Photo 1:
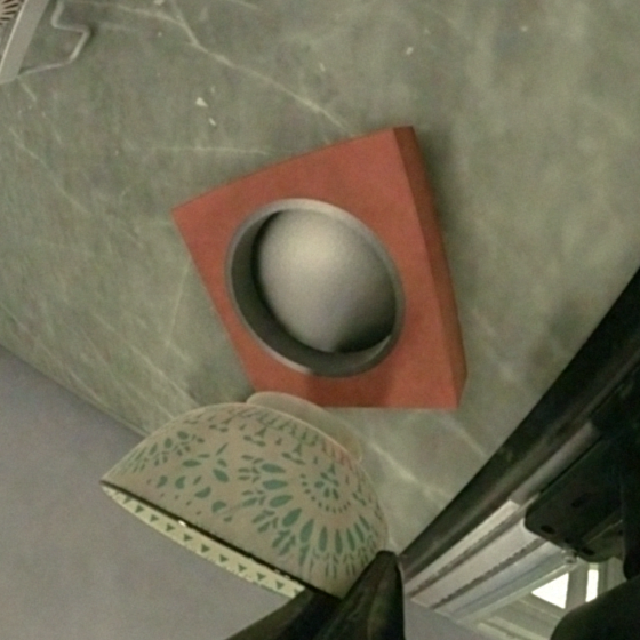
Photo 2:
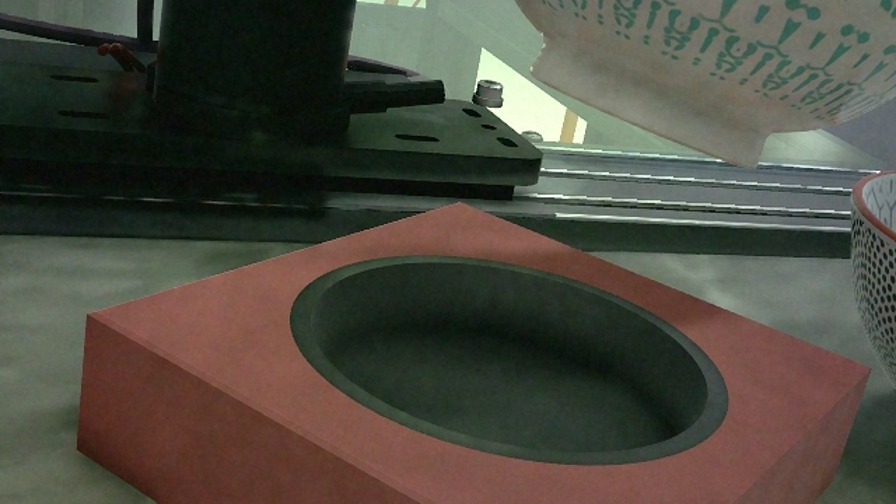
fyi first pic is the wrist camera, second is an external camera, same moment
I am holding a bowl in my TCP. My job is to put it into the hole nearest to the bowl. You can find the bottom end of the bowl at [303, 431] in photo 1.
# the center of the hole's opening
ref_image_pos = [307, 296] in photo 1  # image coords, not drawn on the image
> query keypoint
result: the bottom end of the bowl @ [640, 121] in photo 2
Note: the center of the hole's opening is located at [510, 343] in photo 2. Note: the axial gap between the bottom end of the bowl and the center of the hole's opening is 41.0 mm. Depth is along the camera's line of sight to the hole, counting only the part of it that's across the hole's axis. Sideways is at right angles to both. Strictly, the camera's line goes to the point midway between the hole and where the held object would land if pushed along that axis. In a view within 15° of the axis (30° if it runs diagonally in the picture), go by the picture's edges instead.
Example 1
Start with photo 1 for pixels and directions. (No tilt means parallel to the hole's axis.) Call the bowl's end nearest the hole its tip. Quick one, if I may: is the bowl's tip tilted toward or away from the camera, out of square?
Toward
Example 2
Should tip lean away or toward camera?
away
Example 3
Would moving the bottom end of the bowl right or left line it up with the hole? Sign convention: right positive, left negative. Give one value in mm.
-35.6
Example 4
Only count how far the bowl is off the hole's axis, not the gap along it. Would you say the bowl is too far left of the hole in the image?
No
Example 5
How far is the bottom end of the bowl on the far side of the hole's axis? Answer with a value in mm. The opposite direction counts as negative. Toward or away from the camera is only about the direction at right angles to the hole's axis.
24.1
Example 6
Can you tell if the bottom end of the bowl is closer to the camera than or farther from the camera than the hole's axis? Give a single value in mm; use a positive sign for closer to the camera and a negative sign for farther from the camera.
-24.1
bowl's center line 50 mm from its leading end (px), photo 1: [248, 538]
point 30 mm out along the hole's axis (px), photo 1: [272, 329]
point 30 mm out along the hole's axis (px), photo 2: [540, 205]
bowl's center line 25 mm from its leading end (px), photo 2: [688, 13]
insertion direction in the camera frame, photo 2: [-0.18, 0.92, 0.36]
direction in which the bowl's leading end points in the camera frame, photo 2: [-0.38, 0.90, 0.21]
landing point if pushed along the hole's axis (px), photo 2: [598, 290]
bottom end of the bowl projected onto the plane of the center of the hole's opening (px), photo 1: [341, 375]
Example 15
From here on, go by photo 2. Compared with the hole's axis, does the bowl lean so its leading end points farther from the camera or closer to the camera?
closer
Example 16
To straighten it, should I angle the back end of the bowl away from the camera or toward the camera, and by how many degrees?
Toward the camera, 10 degrees
